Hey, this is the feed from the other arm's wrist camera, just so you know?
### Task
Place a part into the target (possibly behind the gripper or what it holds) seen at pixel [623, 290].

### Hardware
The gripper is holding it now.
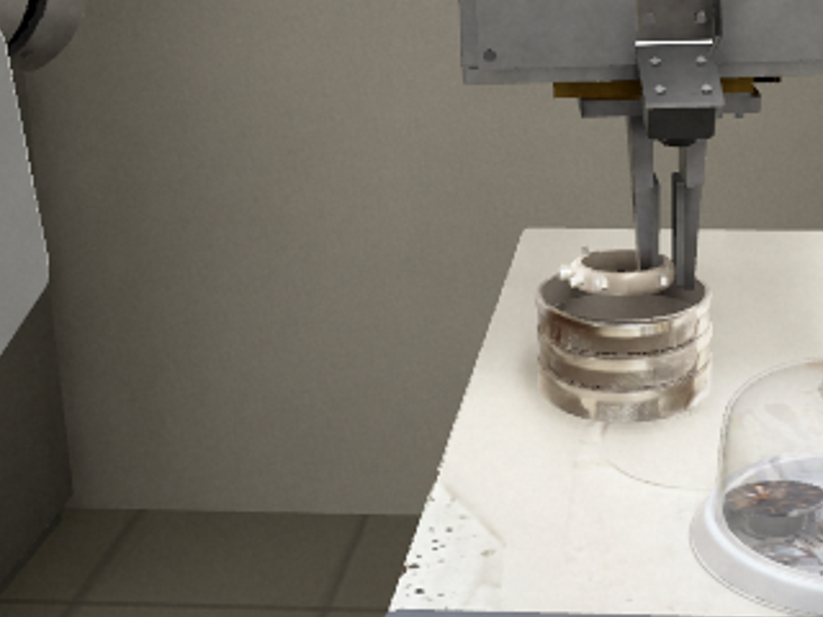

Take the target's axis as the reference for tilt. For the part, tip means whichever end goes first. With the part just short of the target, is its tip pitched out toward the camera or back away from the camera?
Out toward the camera

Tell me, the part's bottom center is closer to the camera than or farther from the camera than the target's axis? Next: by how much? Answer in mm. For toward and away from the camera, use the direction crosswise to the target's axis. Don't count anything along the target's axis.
Can't tell exactly from this view: probably between 4.0 mm closer and 9.0 mm farther. I'd look again from closer, or from another side.

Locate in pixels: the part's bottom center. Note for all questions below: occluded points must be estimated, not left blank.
(622,283)

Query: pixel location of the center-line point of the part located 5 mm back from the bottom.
(622,270)

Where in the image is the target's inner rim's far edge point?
(622,263)

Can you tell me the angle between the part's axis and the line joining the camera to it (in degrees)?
74.2°

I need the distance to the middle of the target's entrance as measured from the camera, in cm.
60.0 cm

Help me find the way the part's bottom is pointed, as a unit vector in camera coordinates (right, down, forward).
[0.01, 0.98, 0.22]

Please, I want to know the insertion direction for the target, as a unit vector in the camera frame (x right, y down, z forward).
[0.01, 0.96, 0.29]

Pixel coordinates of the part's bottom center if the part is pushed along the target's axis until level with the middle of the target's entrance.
(622,290)
